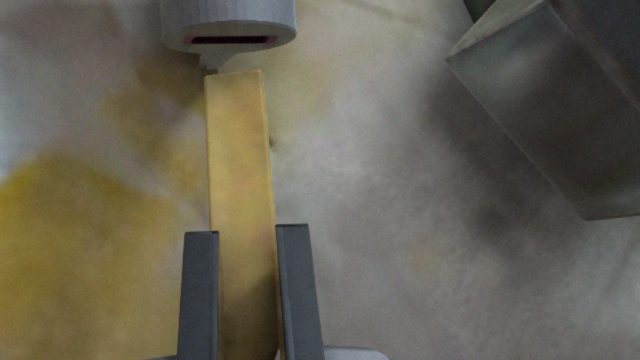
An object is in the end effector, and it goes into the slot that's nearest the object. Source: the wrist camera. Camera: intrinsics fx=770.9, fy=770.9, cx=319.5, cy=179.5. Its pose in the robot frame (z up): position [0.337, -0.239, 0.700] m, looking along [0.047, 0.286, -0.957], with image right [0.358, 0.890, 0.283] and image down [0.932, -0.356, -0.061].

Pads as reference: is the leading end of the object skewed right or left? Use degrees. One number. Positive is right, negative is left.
-2
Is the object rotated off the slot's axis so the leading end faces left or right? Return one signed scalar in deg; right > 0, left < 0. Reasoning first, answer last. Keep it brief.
Leading end at (233, 73)
50 mm back along its center line: (247, 291)
If it were straight, that would be at (248, 292)
The difference has a component of 1.4 px left
At about 4.61 px/mm, that's 1.4 / 4.61 = 0.3 mm
Its back end leans asin(0.3 / 50) = 0° that way
Answer: 0
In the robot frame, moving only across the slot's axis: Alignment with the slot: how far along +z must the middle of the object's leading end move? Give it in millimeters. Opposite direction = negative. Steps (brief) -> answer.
Move right ≈ -0.1 mm, along [0.29, 0.94, 0.19]
Move to the far side ≈ 3.3 mm, along [0.06, 0.18, -0.98]
z: -0.1 × 0.19 + 3.3 × -0.98 = -3.3 mm
Answer: -3.3
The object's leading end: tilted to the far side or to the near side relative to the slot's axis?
far side
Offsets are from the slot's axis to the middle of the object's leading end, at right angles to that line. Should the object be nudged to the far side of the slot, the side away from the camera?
Yes
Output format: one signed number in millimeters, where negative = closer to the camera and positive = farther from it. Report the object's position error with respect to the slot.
-3.3
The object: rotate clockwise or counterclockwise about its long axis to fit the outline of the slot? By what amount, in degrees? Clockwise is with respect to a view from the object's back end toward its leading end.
clockwise, 17°
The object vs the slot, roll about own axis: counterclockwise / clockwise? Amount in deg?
counterclockwise, 17°
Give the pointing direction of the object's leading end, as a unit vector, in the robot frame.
[-0.91, 0.34, -0.24]
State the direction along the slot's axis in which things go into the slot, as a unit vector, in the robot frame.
[-0.95, 0.30, 0.00]
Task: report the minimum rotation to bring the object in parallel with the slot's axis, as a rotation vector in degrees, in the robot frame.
[4, 13, 3]
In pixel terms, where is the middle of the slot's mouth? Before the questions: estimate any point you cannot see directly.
(230, 39)
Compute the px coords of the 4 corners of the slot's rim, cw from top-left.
(193, 36), (271, 36), (265, 43), (189, 43)
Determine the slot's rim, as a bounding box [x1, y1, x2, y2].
[189, 36, 271, 43]
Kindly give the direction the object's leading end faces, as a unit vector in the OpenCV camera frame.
[-0.09, -0.95, 0.29]
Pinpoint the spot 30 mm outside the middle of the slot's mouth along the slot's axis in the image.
(239, 168)
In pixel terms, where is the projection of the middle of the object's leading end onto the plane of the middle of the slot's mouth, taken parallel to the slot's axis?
(230, 36)
